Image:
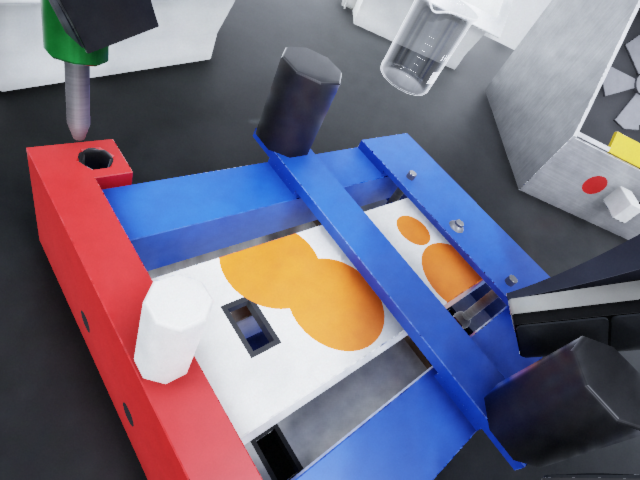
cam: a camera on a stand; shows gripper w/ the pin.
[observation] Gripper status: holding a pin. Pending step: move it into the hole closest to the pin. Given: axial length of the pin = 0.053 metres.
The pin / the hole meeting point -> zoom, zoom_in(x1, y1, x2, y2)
zoom_in(0, 10, 200, 210)
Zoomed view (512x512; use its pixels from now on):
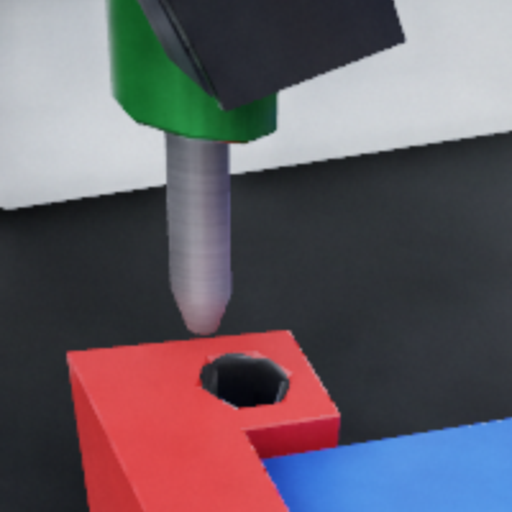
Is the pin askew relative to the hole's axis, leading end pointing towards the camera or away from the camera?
Towards
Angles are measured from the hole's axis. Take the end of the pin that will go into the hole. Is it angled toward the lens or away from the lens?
Toward the lens
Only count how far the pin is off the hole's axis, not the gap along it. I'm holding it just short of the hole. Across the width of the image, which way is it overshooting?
To the left.
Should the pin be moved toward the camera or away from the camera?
toward the camera
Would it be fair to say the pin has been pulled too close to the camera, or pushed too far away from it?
pushed
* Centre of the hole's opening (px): (246, 379)
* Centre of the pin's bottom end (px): (202, 330)
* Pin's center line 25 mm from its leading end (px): (196, 111)
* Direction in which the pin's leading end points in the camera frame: [-0.29, 0.79, 0.54]
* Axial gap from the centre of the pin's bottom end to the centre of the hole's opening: 0.26 cm
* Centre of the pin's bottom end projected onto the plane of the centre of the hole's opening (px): (202, 347)
